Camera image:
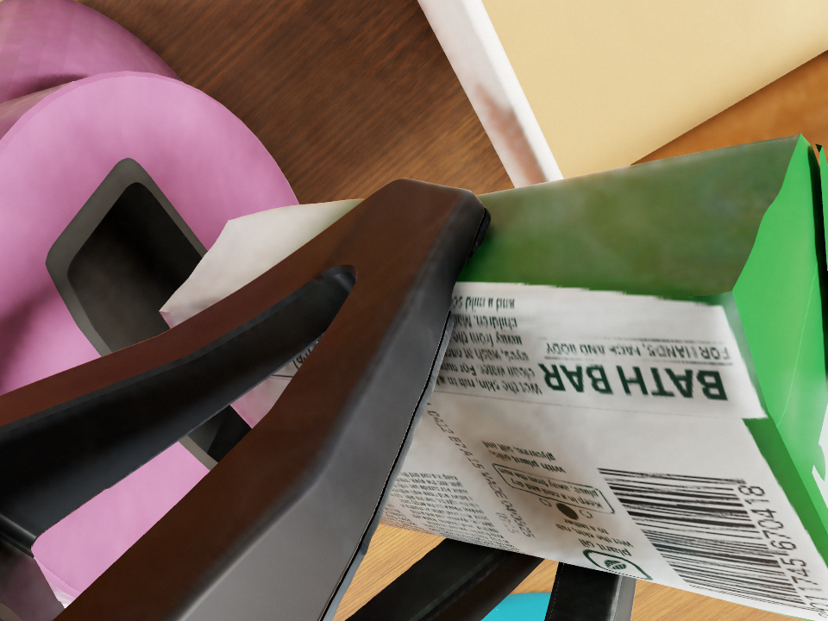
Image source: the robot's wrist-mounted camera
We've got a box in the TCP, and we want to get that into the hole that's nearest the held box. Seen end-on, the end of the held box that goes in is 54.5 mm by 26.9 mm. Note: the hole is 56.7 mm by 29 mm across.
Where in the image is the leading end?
[293, 376]
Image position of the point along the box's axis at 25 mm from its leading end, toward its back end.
[403, 383]
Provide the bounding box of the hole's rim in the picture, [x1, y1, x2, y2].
[69, 185, 280, 473]
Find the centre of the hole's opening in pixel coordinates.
[190, 339]
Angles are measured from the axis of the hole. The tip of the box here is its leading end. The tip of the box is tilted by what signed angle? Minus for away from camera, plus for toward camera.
-15°
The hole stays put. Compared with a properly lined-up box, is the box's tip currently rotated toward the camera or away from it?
The tip is rotated 15° away from the camera.
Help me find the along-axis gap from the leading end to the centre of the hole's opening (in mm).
25.0
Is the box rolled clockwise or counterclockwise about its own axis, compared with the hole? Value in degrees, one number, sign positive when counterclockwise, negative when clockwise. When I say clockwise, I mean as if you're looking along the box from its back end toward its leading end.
0
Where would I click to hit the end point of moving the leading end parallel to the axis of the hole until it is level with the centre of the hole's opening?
[180, 381]
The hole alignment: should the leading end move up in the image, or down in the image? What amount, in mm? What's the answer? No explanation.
7.6 mm up
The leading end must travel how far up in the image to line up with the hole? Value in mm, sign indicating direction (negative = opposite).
7.6
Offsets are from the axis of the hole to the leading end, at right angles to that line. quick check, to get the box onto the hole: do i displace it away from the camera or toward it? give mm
away from the camera, 3.1 mm
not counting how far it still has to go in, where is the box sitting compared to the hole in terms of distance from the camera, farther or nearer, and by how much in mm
nearer, 3.1 mm
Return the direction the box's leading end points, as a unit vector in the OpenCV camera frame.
[-0.72, 0.01, 0.70]
